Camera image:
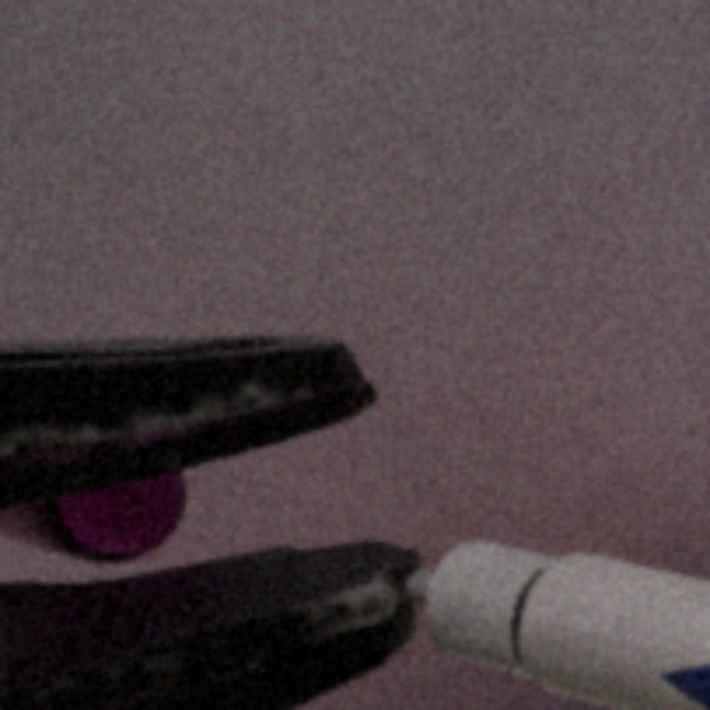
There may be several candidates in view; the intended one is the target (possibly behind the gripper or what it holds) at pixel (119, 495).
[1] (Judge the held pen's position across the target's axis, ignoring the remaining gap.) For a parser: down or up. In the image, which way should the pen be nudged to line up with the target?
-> up
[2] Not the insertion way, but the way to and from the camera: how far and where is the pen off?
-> 7.7 mm too far from the camera
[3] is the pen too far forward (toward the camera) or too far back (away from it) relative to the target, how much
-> too far back, 7.7 mm
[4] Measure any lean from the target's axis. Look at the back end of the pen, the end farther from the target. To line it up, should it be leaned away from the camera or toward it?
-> Toward it
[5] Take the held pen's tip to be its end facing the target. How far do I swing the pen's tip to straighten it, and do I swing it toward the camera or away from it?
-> 13°, away from the camera
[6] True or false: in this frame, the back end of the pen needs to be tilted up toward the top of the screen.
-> True
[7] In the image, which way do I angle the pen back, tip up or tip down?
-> Tip down
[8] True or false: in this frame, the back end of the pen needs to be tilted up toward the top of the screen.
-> True
